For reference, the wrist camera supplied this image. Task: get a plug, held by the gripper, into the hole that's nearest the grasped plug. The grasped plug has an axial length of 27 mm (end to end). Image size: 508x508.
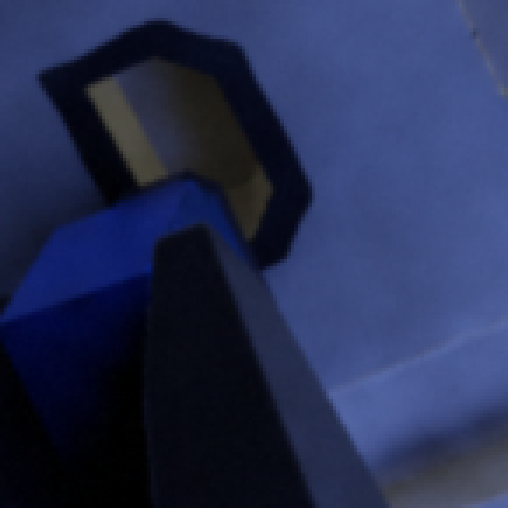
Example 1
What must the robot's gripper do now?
Swing the plug's tail end 11° to the right and 3° further from the camera, pivoting on its leading end. Shift the plug 2 mm to the left and 7 mm nearer to the camera. Then slide it straight in.
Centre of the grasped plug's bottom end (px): (208, 267)
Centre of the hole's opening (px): (186, 161)
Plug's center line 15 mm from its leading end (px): (169, 353)
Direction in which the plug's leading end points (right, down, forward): [0.20, -0.31, 0.93]
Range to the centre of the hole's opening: 17.0 cm
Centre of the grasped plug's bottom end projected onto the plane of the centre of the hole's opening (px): (208, 241)
